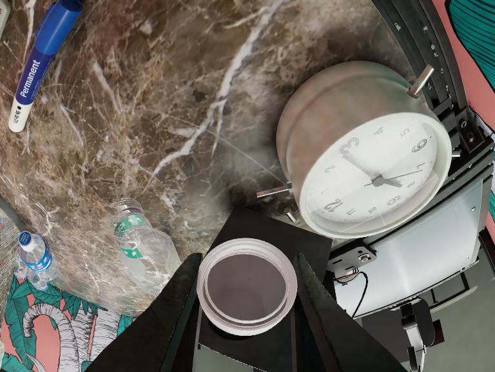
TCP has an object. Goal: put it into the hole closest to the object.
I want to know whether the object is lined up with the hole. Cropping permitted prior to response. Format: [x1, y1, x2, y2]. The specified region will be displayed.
[150, 230, 290, 370]
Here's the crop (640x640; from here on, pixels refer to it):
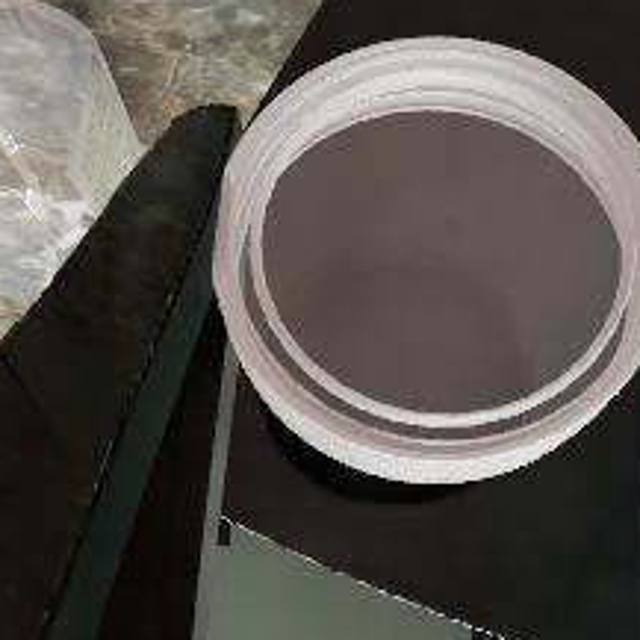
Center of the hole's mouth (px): [393, 371]
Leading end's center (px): [434, 282]
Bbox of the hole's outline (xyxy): [253, 245, 533, 504]
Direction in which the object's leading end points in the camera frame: [-0.07, 0.69, 0.72]
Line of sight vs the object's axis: 17°

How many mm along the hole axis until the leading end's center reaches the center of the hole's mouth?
Hard to tell when looking along the axis: roughly 52 to 69 mm. A side view would settle it.
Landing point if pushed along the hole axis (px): [415, 398]
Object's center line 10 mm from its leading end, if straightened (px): [439, 249]

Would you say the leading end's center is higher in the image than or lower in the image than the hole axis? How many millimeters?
4.3 mm lower

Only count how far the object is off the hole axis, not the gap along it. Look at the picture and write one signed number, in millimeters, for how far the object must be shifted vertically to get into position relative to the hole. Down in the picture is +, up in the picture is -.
-4.3 mm

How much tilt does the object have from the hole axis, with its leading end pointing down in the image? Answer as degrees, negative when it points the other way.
-1

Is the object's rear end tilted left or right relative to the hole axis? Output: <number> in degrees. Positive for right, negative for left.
+1

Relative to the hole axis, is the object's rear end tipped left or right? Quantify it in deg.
1° right
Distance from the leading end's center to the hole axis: 5.4 mm
